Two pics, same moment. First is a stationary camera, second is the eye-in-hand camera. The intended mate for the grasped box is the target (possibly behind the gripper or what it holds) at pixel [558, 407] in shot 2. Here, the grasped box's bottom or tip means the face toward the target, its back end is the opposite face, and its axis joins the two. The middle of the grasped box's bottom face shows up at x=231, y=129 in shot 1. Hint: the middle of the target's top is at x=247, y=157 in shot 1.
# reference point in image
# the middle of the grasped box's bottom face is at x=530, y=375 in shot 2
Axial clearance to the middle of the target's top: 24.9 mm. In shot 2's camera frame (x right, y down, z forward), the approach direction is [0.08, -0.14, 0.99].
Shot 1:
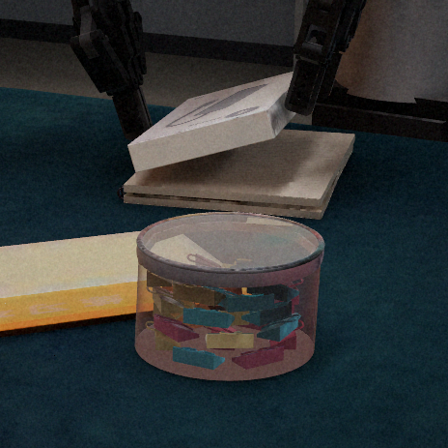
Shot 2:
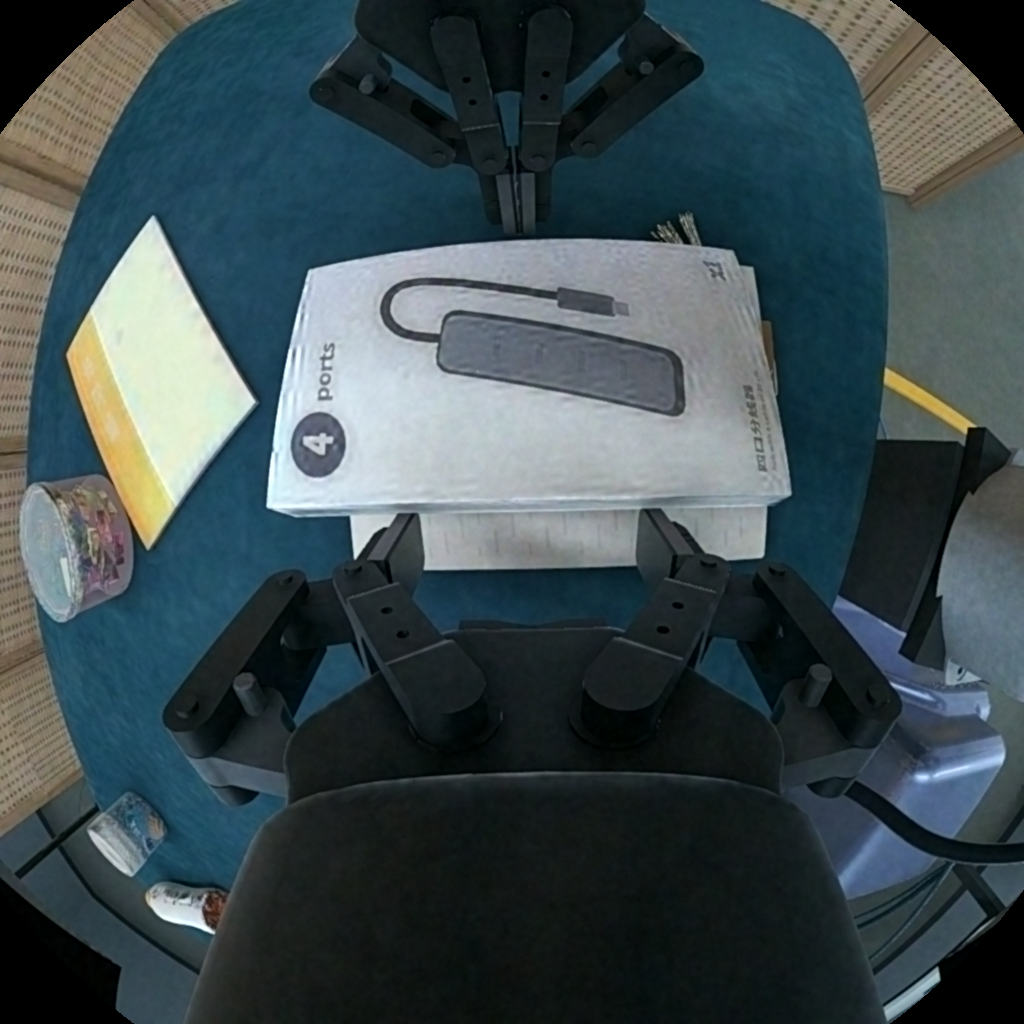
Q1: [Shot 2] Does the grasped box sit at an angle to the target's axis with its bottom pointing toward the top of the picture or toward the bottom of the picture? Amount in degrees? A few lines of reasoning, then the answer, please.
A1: Bottom at x=530, y=375
20 mm back along its center line: x=528, y=349
If it were straight, that would be at x=528, y=365
The difference has a component of 16.5 px toward the top of the picture
At about 2.7 px/mm, that's 16.5 / 2.7 = 6.1 mm
Its back end leans asin(6.1 / 20) = 18° that way, so its bottom points toward the bottom of the picture
Answer: down, 18°

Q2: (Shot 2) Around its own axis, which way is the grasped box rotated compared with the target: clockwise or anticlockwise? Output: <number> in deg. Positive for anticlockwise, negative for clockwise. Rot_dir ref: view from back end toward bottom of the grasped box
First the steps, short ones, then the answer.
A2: Across its bottom, its midline runs from x=308, y=393 to x=754, y=380
Matched to the target, that would run from x=308, y=395 to x=754, y=378
So it's rolled about 0°
Answer: 0

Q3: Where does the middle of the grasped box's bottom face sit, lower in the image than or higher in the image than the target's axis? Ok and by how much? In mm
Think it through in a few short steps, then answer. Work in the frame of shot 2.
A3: Bottom at x=530, y=375, target at x=558, y=407
Gap along the axis ≈ 24.9 mm
Pushed straight on, it lands at x=532, y=384
Its miss has a component of 23.6 px toward the top of the picture
Scale that way ≈ 2.16 px/mm
Offset = 23.6 / 2.16 = 10.9 mm
Answer: higher, 10.9 mm
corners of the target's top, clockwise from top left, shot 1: x=122, y=184, x=188, y=122, x=356, y=133, x=320, y=199
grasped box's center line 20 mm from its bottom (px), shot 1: x=224, y=105
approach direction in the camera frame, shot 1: [-0.01, 0.95, 0.30]
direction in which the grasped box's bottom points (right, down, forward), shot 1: [0.28, 0.94, 0.20]
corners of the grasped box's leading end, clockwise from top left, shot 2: x=327, y=294, x=728, y=280, x=774, y=506, x=295, y=517
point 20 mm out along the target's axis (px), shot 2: x=559, y=403
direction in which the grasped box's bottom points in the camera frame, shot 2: [0.06, 0.16, 0.98]
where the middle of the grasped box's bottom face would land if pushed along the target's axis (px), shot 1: x=231, y=159
